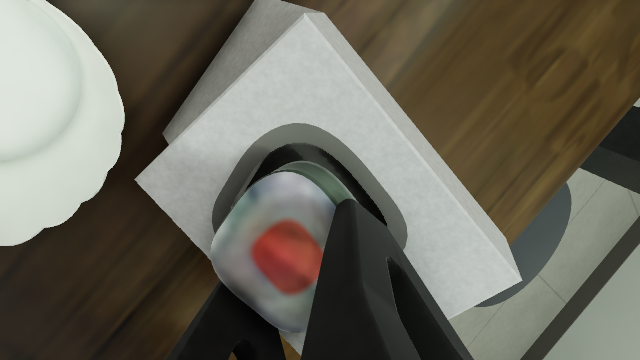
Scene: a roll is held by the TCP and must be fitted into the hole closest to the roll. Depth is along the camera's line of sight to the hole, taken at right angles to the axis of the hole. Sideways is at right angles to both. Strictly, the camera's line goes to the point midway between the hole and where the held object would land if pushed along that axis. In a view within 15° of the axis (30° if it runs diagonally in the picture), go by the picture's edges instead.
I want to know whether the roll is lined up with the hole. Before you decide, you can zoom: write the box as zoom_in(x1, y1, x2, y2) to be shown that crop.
zoom_in(150, 10, 500, 360)
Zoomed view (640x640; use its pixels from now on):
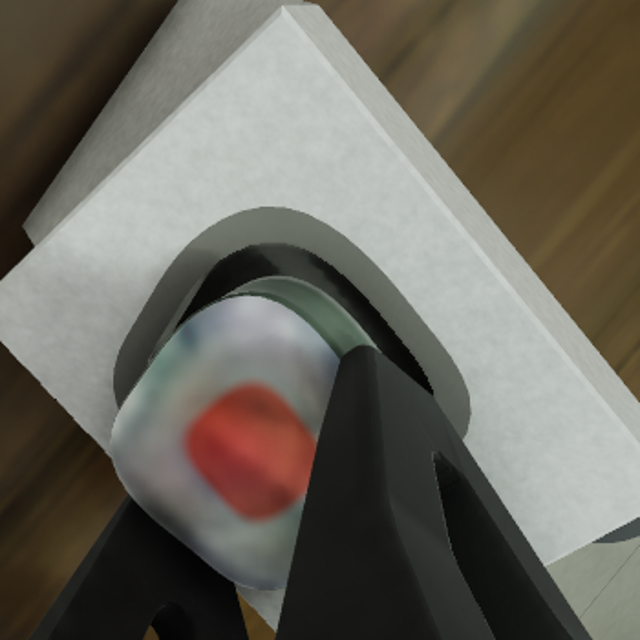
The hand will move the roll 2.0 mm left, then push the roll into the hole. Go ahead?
No. Swing the roll's back end 7.1° right and 5.2° away from the camera, pivoting on its leading end. Then make that move, and push it straight in.
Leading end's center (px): (286, 414)
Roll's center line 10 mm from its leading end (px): (261, 442)
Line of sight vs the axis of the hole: 29.3°
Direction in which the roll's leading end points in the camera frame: [0.27, -0.21, 0.94]
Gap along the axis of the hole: 5.7 mm
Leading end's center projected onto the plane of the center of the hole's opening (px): (295, 396)
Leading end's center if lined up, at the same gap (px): (273, 406)
